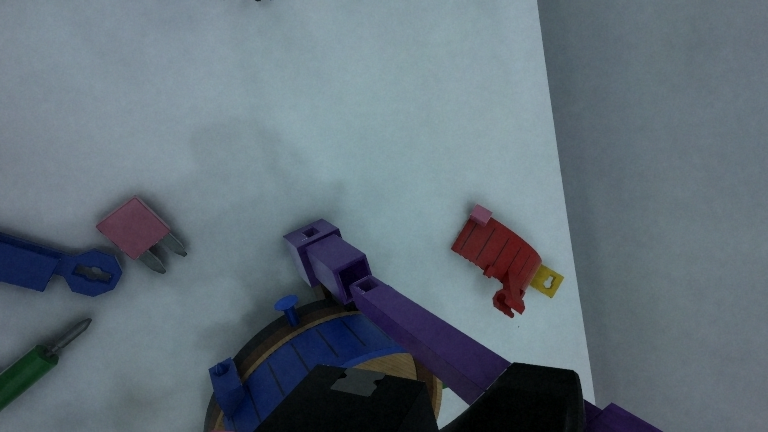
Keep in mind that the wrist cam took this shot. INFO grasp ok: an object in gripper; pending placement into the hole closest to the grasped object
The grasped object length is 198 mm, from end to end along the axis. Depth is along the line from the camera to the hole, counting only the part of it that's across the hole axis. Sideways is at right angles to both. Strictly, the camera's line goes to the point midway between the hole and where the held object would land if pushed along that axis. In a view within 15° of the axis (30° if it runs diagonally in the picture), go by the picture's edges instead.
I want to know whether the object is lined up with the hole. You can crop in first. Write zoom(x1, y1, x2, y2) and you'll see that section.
zoom(300, 240, 400, 340)
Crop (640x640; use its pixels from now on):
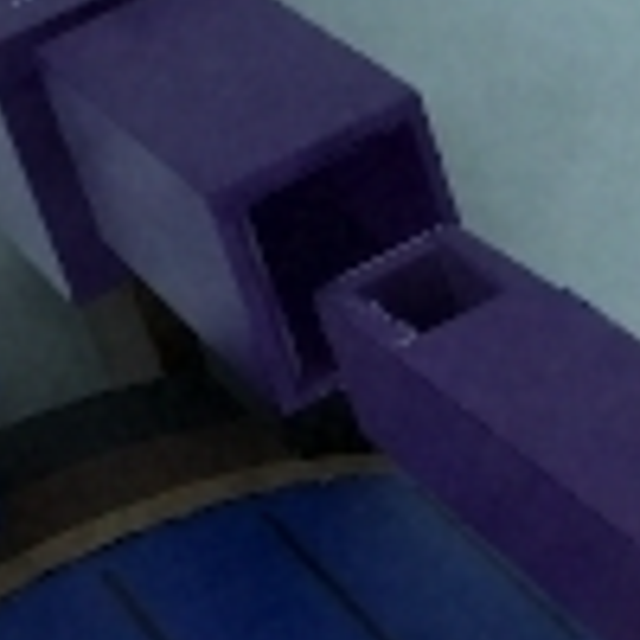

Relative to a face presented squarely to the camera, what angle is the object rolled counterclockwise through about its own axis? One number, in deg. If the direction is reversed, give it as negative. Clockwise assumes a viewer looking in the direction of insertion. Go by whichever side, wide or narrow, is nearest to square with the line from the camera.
-30.5

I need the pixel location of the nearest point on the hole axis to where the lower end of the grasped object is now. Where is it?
[400, 291]

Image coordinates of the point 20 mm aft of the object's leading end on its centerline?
[469, 372]

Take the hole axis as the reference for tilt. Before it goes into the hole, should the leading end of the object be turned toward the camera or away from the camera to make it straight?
toward

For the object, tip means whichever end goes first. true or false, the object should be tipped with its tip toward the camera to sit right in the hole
true

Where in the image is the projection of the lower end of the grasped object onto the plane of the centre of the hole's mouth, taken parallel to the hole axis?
[339, 272]

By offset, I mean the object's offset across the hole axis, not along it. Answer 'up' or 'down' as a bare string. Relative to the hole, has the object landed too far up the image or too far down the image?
down

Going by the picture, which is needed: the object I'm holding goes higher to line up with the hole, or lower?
higher

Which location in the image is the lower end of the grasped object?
[386, 310]

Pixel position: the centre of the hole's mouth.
[353, 253]

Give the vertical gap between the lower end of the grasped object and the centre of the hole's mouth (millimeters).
10.9

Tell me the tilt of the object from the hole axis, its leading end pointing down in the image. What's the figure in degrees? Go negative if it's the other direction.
1.4

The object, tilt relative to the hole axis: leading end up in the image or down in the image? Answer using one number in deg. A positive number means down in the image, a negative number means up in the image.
1.4

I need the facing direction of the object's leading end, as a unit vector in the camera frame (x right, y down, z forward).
[-0.44, -0.13, 0.89]

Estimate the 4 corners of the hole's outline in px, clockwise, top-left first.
[237, 205], [407, 121], [461, 298], [299, 385]
